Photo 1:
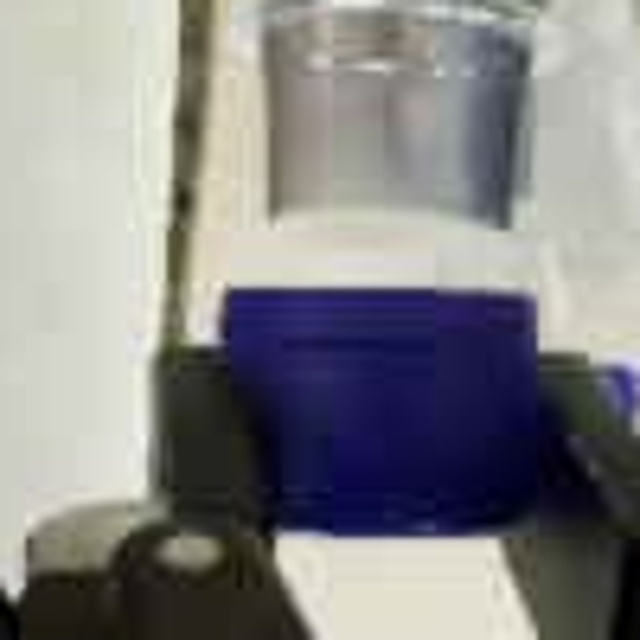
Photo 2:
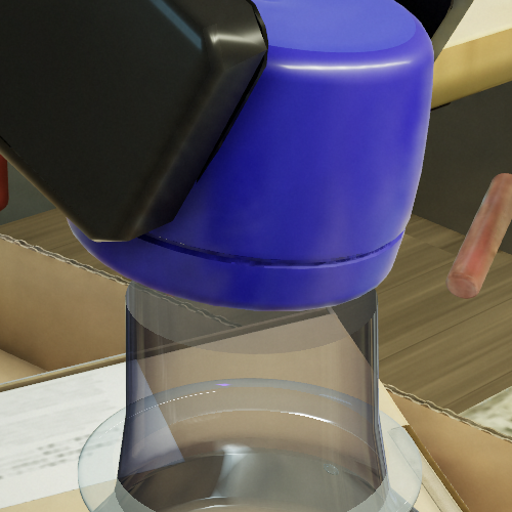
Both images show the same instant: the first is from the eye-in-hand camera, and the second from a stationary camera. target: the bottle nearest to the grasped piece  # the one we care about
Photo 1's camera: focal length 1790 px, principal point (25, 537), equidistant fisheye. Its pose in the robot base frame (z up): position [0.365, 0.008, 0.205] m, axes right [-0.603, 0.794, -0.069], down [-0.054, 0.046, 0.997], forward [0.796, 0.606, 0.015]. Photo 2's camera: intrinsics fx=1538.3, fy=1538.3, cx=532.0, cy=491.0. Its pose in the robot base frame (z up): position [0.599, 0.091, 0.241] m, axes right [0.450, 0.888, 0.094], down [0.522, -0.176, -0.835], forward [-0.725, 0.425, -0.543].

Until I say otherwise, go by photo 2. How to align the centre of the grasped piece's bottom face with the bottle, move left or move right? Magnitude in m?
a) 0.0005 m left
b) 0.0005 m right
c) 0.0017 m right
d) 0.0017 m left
c
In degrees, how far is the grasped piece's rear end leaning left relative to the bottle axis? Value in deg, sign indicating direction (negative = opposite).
-8
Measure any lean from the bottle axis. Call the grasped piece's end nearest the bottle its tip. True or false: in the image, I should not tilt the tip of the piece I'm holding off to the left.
True
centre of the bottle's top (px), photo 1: (387, 232)
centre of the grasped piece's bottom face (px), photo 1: (378, 288)
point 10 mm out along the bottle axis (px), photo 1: (381, 339)
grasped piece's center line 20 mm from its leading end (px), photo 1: (375, 505)
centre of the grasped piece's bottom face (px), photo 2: (232, 237)
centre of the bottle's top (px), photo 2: (252, 294)
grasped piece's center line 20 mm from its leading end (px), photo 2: (263, 17)
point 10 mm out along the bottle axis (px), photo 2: (251, 191)
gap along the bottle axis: 0.0056 m
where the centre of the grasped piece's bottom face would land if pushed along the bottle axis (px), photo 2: (233, 293)
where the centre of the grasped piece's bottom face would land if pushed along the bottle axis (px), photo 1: (381, 229)
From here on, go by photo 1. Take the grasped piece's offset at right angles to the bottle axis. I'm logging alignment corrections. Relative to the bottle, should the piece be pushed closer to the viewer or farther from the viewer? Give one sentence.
It should be pushed farther from the viewer.
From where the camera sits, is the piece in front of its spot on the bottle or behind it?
in front
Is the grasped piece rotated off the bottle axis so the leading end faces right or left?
left
